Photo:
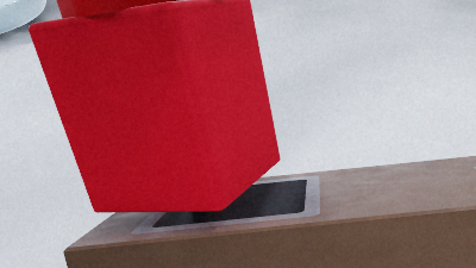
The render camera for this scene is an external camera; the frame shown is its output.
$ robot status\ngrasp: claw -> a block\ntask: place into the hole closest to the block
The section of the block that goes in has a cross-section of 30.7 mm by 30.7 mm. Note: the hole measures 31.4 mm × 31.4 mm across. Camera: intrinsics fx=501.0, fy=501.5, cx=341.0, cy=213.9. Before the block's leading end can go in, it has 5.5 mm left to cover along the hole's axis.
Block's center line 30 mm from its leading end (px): (157, 44)
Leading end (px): (194, 184)
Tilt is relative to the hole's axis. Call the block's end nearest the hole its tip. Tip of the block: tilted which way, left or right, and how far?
4° to the right
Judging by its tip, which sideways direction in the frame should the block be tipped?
Left
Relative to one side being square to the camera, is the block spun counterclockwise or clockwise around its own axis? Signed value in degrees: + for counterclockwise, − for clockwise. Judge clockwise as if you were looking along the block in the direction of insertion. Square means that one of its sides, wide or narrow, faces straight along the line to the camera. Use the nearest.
-36
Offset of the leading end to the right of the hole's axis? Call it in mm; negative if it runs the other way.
-9.2
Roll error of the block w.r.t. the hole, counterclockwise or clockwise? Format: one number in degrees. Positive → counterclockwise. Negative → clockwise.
-19
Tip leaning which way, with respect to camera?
Away from the camera.
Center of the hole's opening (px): (238, 200)
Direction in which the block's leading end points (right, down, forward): [0.13, 0.91, 0.40]
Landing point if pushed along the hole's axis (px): (198, 207)
